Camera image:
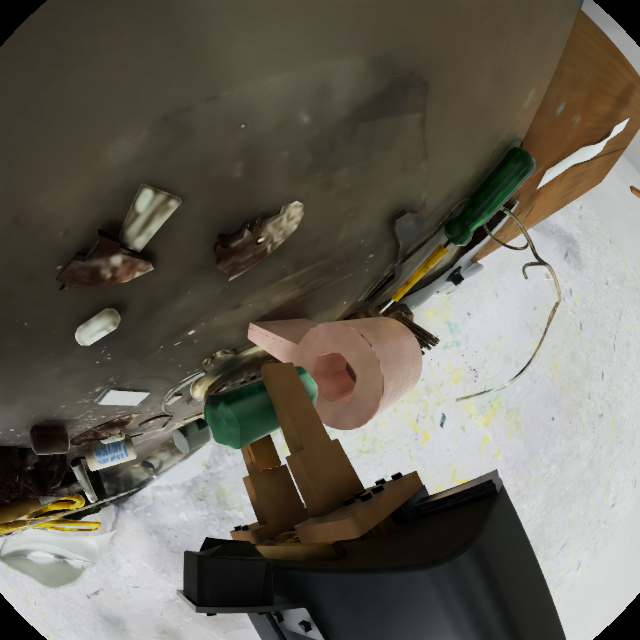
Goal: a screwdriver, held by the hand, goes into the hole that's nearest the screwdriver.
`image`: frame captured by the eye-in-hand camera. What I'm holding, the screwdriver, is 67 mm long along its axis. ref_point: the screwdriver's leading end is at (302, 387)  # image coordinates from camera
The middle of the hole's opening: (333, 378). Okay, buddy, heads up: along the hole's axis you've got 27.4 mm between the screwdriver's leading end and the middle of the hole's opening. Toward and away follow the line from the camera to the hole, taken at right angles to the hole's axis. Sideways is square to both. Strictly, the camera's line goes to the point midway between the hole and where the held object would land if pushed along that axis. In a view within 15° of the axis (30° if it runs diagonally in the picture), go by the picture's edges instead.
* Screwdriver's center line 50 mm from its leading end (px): (215, 425)
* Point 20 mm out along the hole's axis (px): (309, 386)
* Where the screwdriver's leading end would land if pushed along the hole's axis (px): (336, 375)
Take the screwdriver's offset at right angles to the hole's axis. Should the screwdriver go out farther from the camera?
Yes
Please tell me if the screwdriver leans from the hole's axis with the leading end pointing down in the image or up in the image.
Up
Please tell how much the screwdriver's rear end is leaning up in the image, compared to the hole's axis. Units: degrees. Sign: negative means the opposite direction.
-4.4
